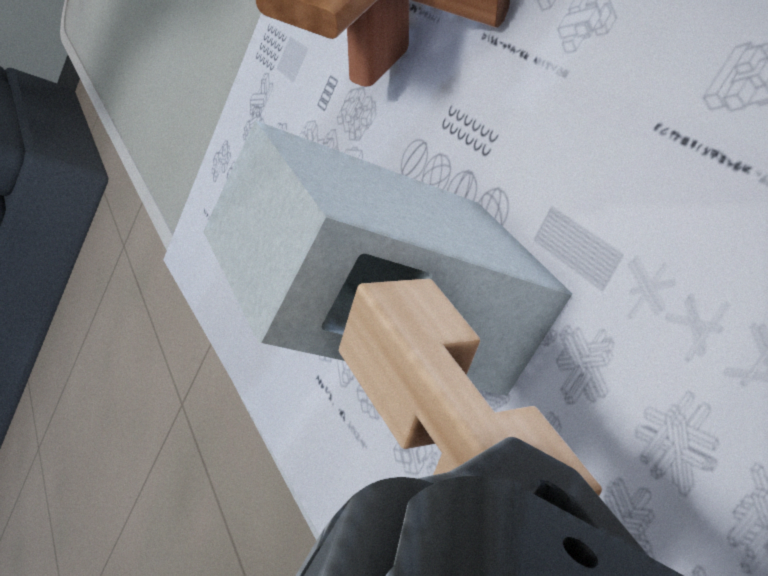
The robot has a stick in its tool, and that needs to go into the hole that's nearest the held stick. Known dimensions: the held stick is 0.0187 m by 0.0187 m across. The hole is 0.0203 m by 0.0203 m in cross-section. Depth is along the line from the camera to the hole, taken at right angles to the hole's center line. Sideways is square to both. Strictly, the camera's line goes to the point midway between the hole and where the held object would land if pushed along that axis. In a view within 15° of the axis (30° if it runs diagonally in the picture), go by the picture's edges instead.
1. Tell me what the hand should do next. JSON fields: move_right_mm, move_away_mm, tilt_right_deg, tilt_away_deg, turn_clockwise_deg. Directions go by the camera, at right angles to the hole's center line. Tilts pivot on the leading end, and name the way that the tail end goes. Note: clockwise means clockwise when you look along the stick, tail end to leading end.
{"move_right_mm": 0.4, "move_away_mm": 1.7, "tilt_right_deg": 0, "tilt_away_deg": -7, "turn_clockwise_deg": 16}
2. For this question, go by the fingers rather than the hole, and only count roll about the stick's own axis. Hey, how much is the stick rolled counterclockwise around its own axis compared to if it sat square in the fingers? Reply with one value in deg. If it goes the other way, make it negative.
15.1
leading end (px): (383, 313)
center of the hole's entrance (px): (377, 301)
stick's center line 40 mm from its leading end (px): (479, 444)
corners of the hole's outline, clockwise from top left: (360, 252), (434, 274), (392, 346), (319, 329)
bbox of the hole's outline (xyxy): [319, 252, 434, 346]
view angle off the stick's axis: 49.1°
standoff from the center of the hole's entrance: 6.5 mm
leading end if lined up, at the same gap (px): (388, 317)
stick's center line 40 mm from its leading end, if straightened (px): (468, 432)
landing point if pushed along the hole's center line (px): (372, 297)
